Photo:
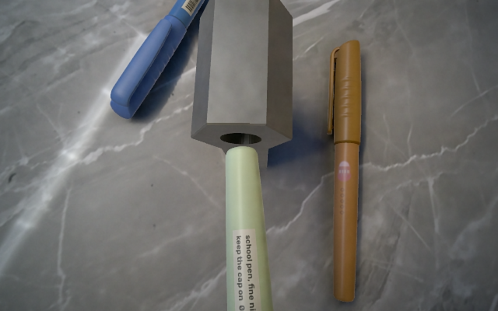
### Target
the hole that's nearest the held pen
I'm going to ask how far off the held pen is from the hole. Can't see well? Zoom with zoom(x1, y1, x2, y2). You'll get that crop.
zoom(120, 70, 350, 300)
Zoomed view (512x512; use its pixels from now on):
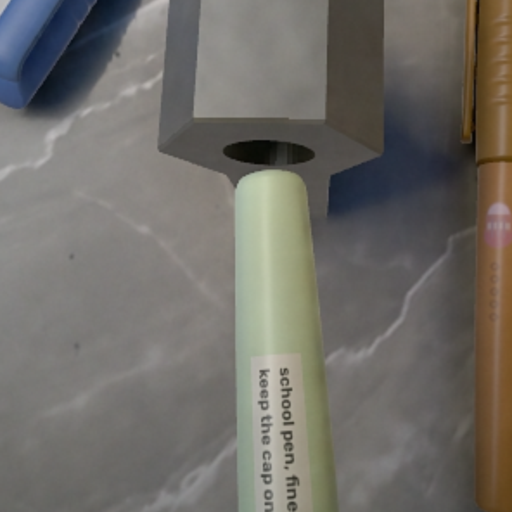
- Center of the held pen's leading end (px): (269, 178)
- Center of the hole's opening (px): (268, 153)
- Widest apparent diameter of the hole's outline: 93 px
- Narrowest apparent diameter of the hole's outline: 25 px
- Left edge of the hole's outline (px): (222, 151)
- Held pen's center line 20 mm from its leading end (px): (278, 324)
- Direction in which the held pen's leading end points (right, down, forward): [-0.06, -0.93, 0.36]
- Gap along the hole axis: 6 mm
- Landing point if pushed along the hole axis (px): (271, 134)

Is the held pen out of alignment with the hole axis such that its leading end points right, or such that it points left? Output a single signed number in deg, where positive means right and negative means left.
-5

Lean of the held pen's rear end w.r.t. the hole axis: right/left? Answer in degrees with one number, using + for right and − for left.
+5

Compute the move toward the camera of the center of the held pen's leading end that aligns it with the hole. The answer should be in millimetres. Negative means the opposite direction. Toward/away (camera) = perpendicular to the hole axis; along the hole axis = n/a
-10

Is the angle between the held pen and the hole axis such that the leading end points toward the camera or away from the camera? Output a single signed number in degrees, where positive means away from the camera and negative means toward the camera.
+9
